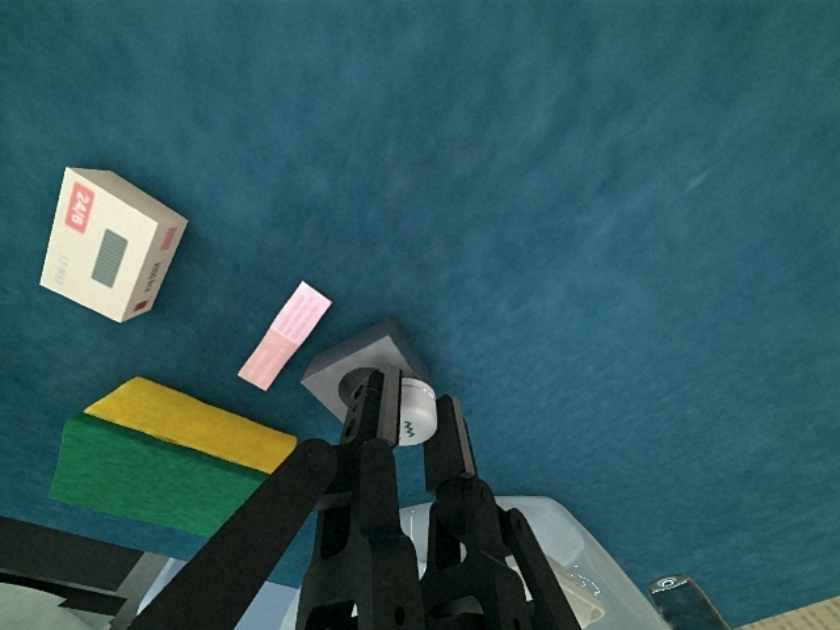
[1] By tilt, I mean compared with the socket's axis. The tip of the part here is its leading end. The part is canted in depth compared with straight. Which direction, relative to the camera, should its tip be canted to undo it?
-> Away from the camera
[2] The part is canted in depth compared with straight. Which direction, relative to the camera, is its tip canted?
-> Toward the camera
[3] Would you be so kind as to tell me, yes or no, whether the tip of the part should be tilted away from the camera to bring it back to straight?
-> Yes
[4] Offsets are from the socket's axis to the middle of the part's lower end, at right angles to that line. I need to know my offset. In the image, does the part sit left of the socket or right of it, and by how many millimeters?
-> Right of it, 18.5 mm
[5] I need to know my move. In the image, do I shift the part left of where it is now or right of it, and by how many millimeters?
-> Left of it, 18.5 mm
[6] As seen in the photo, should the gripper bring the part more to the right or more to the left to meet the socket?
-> It should bring it more to the left.
